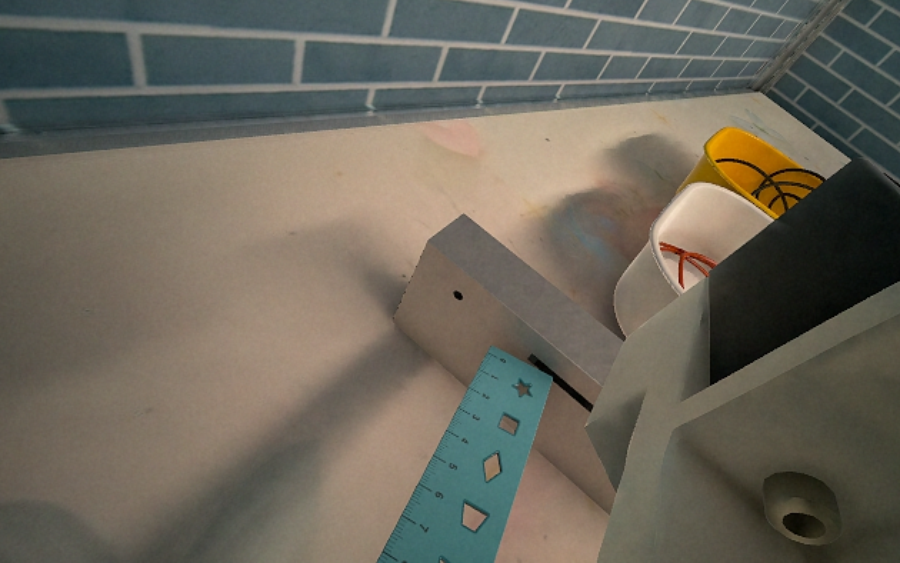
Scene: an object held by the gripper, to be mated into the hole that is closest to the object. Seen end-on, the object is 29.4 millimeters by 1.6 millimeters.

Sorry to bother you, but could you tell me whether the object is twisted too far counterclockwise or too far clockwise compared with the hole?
Counterclockwise
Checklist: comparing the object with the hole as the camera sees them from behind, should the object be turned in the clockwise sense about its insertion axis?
Yes
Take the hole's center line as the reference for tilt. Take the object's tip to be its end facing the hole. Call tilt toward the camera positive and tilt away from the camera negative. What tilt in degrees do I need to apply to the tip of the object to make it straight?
+6.7°
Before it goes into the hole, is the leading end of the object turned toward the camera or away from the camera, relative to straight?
away
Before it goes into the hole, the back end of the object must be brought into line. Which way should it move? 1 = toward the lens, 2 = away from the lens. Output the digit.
2
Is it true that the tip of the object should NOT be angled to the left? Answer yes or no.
yes
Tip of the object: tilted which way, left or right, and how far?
9.3° to the left
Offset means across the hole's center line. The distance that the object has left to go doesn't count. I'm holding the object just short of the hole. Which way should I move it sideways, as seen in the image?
Right.
